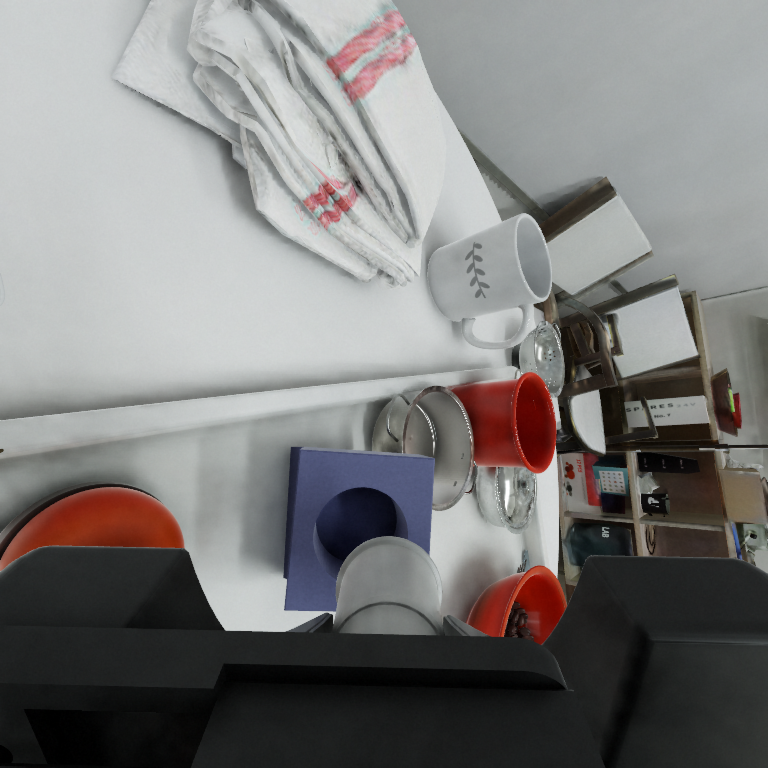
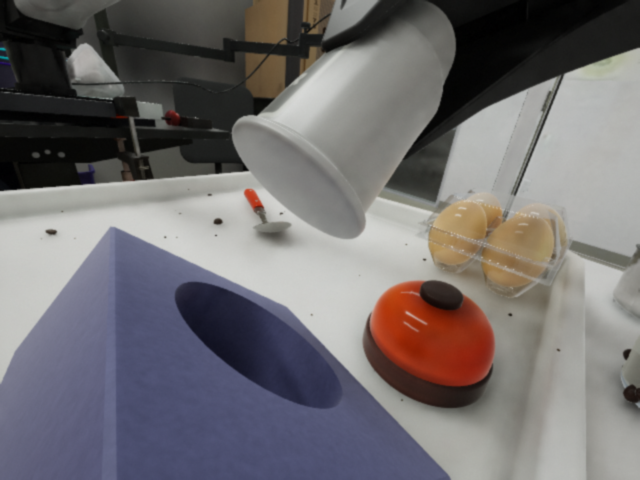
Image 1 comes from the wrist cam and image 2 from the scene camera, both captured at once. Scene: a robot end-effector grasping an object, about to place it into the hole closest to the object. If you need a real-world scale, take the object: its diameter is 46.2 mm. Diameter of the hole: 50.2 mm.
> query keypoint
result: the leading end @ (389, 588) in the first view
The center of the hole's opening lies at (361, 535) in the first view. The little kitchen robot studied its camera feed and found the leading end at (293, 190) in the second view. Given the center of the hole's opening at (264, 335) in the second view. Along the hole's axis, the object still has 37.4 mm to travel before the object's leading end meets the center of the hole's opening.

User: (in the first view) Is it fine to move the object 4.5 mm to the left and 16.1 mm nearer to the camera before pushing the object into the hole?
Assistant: Not yet. Tilt the object's rear end 9 degrees to the right, pivoting on its leading end. Then make that move, and guide it straight in.
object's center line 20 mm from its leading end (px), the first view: (388, 612)
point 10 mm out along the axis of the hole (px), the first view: (362, 540)
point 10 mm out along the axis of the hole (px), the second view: (285, 303)
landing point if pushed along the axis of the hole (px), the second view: (217, 298)
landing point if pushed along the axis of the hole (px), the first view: (379, 562)
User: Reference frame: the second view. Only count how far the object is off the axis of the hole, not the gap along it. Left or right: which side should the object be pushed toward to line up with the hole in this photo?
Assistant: right
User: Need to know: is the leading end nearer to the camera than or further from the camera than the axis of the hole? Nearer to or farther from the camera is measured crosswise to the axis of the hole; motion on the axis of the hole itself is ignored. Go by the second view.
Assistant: further
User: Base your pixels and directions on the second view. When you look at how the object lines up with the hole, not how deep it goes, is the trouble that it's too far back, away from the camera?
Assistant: Yes
